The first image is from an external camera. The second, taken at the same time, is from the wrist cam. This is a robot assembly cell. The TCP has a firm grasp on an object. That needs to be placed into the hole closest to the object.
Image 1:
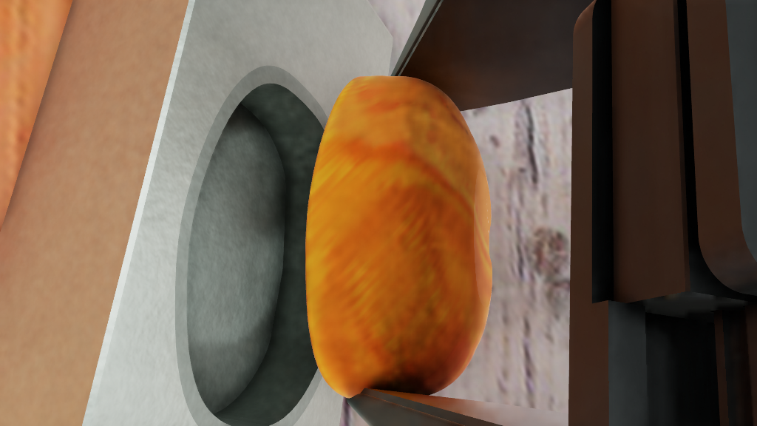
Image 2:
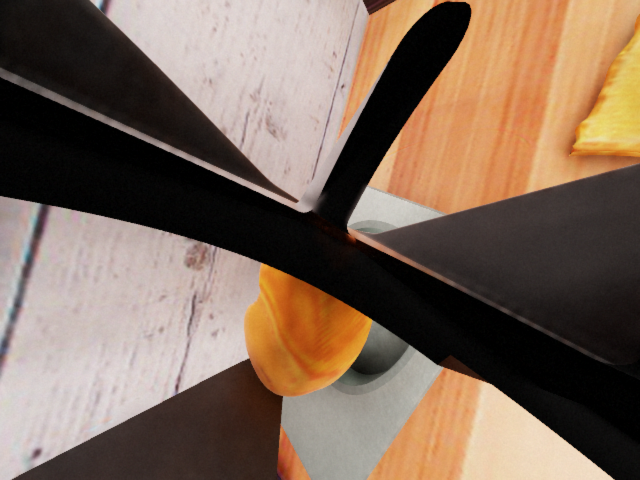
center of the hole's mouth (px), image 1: (277, 253)
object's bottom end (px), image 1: (365, 235)
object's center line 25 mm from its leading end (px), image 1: (484, 234)
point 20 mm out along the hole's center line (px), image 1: (365, 256)
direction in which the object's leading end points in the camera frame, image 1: [-0.91, 0.03, 0.42]
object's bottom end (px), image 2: (316, 305)
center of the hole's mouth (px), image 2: (355, 302)
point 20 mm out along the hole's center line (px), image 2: (329, 305)
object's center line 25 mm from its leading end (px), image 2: (267, 312)
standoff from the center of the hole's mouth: 15.7 mm
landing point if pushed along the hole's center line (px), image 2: (338, 304)
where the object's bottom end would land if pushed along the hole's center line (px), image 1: (299, 234)

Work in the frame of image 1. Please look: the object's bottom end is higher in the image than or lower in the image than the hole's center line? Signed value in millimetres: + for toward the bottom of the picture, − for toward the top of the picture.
-4.1

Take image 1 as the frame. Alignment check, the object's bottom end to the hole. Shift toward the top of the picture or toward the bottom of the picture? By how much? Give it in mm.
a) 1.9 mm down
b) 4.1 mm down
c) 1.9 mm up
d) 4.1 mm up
b

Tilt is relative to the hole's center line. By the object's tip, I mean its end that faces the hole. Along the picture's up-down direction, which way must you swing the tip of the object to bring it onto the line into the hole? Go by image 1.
Upward

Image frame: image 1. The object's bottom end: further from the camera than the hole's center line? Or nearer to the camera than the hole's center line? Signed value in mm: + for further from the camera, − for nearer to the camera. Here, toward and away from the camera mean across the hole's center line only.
8.4

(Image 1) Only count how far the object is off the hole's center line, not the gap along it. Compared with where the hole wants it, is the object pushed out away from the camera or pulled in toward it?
Pushed out

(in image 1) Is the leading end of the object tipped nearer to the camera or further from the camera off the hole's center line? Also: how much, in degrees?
further, 0.6°
